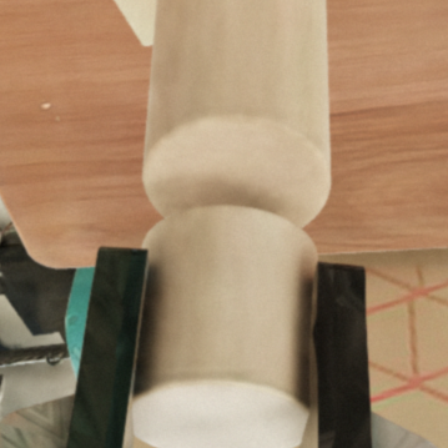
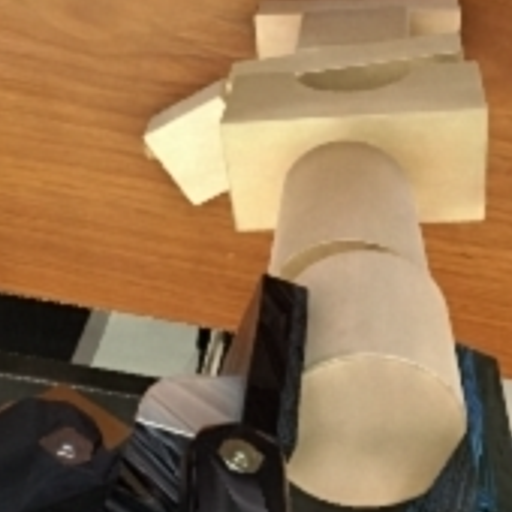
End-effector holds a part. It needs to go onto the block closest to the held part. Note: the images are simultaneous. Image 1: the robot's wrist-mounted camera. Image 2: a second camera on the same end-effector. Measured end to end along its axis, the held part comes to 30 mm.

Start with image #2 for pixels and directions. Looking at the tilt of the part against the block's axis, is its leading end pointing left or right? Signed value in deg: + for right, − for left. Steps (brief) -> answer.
Leading end at (362, 322)
30 mm back along its center line: (366, 437)
If it were straight, that would be at (358, 450)
The difference has a component of 7.5 px right
At about 6.98 px/mm, that's 7.5 / 6.98 = 1.1 mm
Its rear end leans asin(1.1 / 30) = 2° that way, so its leading end points left
=> -2
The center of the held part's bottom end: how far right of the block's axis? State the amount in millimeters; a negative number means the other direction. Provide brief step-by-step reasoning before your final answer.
Leading end at (362, 322), block at (349, 313)
Gap along the axis ≈ 9.7 mm
Pushed straight on, it lands at (363, 288)
Its miss has a component of 13.6 px right
Scale that way ≈ 5.56 px/mm
Offset = 13.6 / 5.56 = 2.4 mm
=> 2.4
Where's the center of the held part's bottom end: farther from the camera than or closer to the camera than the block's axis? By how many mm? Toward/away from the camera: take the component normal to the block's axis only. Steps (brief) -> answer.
Image #2: leading end at (362, 322), block at (349, 313)
Image #1: leading end at (229, 254), block at (236, 185)
Let g be the gap along the axis, d the offset away from image #2's camera, and s the offset to the right in image #2
s ≈ 2.5 mm
In image #2 it looks 1.4 mm out along the axis: 0.61 g + 0.79 d - 0.01 s = 1.4
In image #1 it looks 11.3 mm out along the axis: 0.74 g - 0.63 d + 0.23 s = 11.3
Solving: g = 9.7 mm, d = -5.7 mm
=> Closer, 5.7 mm
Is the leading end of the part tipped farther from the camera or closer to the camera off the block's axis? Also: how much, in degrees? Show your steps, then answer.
If it were straight, the part would be seen about 38° from end-on
It's seen about 33° from end-on
Its rear end leans 38 - 33 = 5° closer to the camera, so its leading end points farther from the camera
=> Farther, 5 degrees
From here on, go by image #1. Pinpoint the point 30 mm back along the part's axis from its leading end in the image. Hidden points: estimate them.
(218, 424)
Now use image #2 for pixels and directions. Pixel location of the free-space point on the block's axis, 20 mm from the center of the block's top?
(345, 387)
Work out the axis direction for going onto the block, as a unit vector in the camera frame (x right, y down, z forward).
[0.04, -0.62, 0.79]
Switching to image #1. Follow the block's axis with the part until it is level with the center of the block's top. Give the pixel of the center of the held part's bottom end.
(232, 209)
